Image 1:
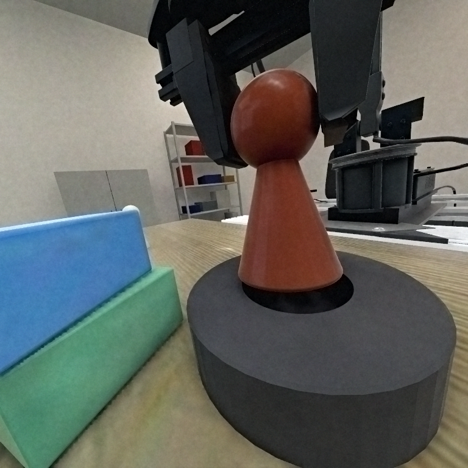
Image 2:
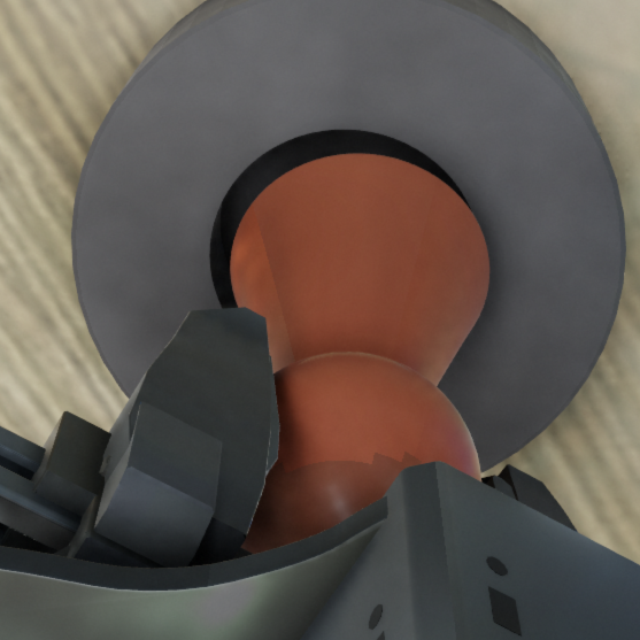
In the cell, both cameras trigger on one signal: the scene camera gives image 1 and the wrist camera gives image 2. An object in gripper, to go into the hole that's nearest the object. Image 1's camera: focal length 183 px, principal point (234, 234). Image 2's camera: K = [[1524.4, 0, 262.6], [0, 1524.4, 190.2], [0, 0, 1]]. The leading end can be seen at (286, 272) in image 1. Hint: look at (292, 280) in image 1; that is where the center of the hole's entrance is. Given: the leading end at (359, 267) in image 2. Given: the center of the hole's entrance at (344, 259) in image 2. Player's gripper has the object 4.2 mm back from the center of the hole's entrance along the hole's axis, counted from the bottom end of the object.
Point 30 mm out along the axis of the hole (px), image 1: (289, 208)

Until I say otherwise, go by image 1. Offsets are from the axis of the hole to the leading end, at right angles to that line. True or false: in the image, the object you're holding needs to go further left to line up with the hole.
False

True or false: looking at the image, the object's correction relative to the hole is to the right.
True
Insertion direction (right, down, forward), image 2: [0.08, -0.31, 0.95]
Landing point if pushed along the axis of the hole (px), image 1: (287, 281)
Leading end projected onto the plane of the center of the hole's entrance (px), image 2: (359, 258)
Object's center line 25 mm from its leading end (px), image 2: (354, 351)
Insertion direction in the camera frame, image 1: [0.12, 0.97, 0.22]

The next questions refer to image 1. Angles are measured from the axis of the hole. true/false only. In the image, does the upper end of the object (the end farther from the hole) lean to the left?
true

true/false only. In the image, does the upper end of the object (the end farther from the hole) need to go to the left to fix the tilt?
false

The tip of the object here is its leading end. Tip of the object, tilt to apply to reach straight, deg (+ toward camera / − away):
-6°

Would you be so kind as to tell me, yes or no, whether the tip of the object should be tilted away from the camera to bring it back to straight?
Yes

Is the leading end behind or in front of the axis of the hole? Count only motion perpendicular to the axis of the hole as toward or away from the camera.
In front

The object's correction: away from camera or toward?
Away from the camera.
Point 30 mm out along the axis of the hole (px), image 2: (338, 337)
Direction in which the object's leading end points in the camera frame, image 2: [0.08, -0.42, 0.90]

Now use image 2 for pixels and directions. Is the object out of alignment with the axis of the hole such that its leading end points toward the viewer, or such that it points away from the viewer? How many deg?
6° toward

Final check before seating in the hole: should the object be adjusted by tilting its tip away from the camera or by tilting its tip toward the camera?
It should be adjusted by tilting its tip 6° away from the camera.
